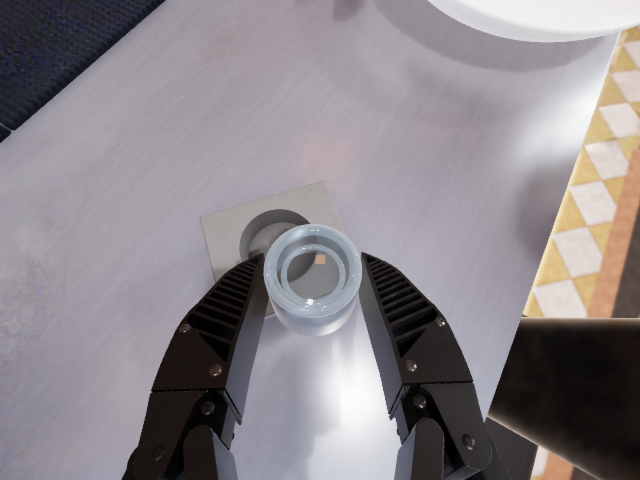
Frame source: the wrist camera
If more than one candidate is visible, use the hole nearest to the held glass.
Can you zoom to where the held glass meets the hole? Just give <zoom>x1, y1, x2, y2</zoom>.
<zoom>160, 140, 430, 410</zoom>
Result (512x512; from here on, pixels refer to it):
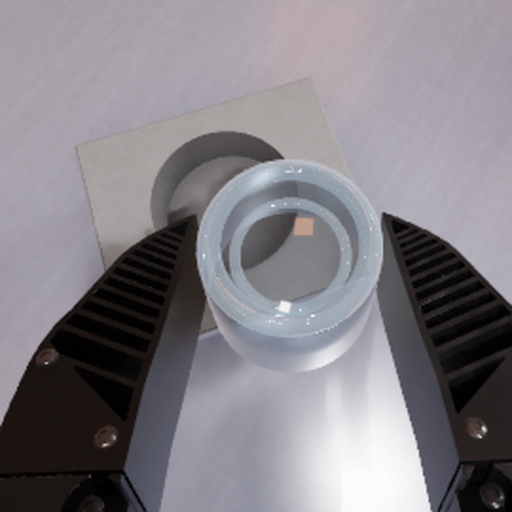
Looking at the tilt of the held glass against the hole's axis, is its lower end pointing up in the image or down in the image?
Down
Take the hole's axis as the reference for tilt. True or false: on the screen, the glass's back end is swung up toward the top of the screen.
True
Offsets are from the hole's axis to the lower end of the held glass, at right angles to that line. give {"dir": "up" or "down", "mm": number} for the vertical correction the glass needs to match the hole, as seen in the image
{"dir": "up", "mm": 31.0}
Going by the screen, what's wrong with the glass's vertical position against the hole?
It's low
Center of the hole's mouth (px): (225, 199)
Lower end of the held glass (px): (291, 286)
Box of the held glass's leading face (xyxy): [210, 213, 372, 371]
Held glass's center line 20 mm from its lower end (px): (291, 267)
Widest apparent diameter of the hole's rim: 149 px
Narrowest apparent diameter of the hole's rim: 141 px
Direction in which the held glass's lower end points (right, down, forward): [-0.02, 0.44, 0.90]
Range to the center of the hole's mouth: 17.2 cm
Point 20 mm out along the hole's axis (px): (218, 182)
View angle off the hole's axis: 16°
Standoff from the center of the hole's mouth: 0.0117 m
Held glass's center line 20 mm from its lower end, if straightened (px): (293, 280)
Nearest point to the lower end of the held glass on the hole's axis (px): (221, 190)
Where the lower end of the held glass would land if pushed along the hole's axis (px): (290, 289)
